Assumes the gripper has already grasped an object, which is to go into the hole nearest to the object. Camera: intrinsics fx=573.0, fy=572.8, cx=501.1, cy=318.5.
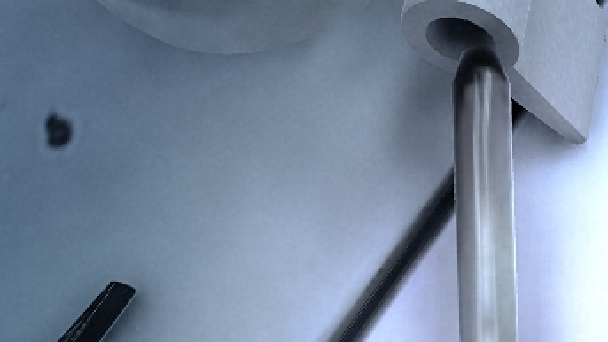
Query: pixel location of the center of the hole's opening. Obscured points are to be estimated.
[460, 41]
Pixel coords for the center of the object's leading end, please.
[479, 54]
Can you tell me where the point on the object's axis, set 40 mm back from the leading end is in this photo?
[487, 301]
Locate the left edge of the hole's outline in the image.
[424, 31]
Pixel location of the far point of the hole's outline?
[457, 61]
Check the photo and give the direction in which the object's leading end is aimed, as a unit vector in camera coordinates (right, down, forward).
[-0.03, -1.00, -0.02]
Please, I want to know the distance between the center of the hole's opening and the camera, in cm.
10.3 cm
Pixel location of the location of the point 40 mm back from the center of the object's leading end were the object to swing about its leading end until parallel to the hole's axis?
[430, 293]
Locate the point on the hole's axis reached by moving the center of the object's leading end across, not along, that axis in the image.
[458, 50]
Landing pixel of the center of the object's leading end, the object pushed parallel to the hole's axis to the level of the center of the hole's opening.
[481, 45]
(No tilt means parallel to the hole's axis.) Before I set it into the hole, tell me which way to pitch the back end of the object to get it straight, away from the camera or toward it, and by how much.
Toward the camera by 7°
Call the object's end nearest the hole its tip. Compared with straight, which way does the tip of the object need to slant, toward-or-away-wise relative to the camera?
Away from the camera
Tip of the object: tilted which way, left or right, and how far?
14° to the left
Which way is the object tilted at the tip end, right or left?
Left
